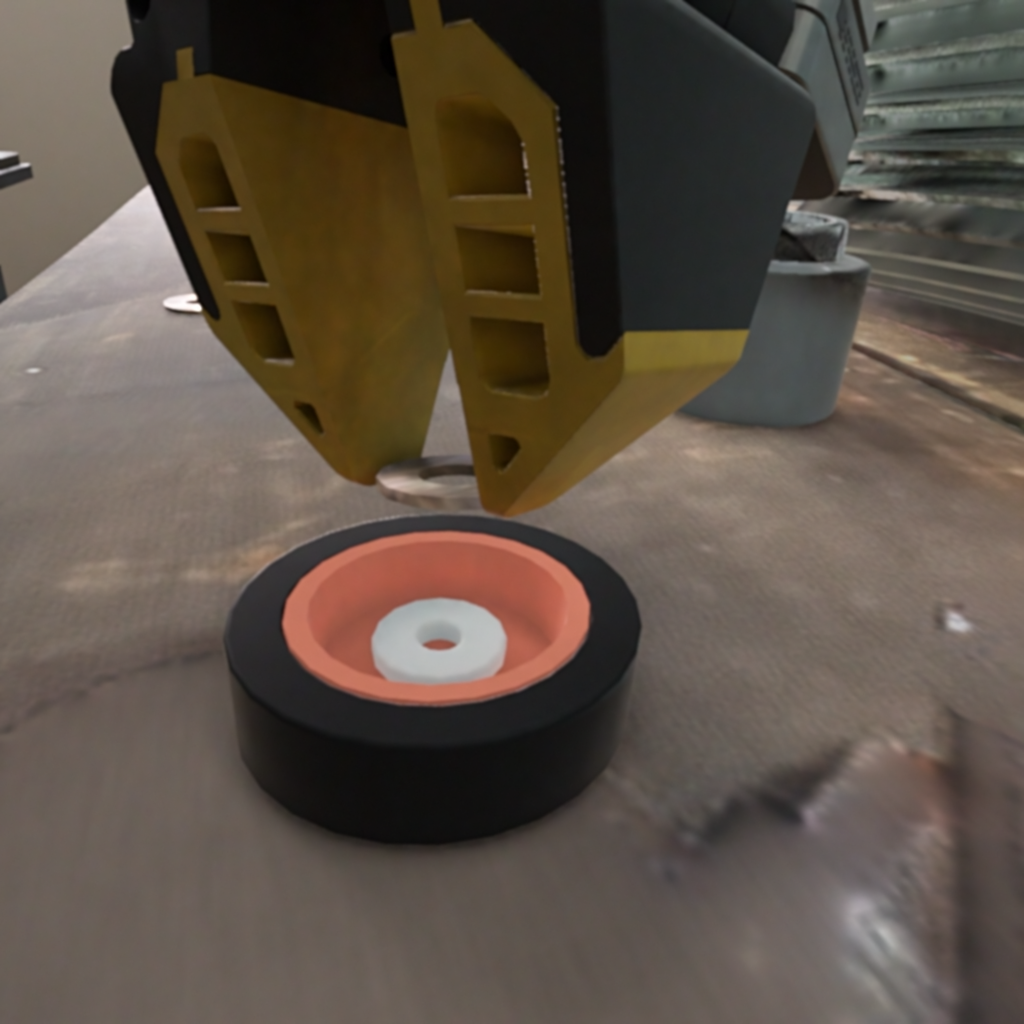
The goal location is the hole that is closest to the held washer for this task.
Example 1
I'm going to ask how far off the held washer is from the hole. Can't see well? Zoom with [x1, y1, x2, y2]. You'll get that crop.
[210, 360, 700, 850]
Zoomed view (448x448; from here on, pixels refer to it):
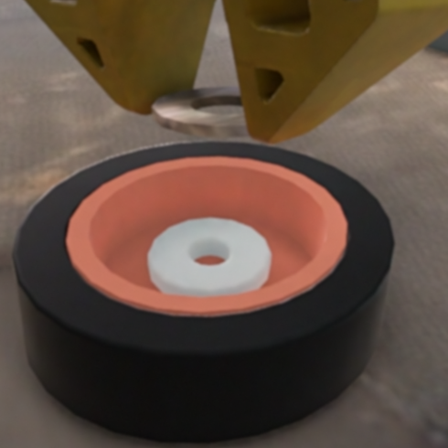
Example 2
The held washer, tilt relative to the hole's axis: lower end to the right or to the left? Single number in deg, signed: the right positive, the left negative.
2
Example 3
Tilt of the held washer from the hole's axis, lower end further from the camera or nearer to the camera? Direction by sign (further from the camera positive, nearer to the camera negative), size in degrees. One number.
-10
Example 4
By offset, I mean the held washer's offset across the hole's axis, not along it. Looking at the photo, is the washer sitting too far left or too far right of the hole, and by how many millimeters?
Too far right, 2.5 mm
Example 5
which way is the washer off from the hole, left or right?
right
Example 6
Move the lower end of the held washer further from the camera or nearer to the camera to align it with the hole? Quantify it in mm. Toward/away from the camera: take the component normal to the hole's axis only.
2.5 mm nearer
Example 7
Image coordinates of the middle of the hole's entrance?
(210, 221)
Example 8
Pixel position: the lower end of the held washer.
(226, 115)
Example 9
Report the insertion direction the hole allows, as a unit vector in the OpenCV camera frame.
[-0.06, 0.88, 0.46]
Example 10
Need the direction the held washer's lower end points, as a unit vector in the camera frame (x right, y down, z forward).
[-0.02, 0.95, 0.31]
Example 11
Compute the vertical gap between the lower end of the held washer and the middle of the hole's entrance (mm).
21.4
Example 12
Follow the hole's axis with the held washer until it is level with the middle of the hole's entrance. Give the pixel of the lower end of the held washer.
(223, 214)
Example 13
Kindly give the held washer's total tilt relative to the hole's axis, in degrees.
10
